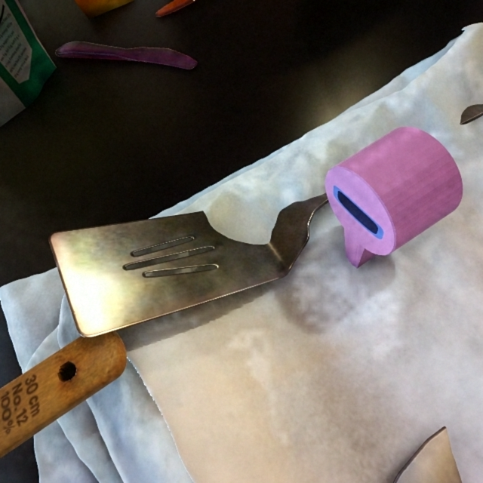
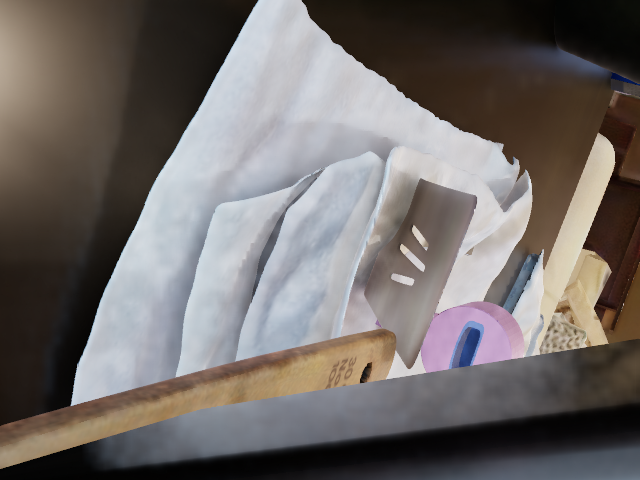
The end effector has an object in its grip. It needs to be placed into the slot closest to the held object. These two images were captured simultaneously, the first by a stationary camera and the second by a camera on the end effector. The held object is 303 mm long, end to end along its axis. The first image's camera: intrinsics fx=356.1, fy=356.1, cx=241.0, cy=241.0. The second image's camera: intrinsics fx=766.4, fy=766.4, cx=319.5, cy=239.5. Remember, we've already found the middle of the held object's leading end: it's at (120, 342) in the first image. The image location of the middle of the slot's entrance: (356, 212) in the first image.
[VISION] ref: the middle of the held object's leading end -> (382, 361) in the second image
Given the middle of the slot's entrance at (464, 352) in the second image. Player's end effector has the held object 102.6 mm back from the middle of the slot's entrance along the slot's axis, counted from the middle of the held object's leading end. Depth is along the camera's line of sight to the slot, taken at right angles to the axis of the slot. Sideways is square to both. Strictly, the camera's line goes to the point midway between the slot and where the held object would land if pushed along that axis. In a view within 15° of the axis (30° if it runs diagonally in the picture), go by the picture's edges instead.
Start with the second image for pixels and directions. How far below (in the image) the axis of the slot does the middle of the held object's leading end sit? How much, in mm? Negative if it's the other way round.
-9.4

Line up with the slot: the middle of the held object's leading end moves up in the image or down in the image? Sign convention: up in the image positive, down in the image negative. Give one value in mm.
-9.4

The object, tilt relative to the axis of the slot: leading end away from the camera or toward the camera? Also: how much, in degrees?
toward, 1°
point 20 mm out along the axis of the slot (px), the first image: (314, 239)
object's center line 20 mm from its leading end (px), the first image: (73, 373)
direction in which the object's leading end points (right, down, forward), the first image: [0.83, -0.54, 0.10]
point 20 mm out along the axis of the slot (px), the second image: (452, 358)
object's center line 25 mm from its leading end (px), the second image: (349, 372)
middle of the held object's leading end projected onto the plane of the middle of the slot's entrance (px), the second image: (464, 328)
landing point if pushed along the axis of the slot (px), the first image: (340, 203)
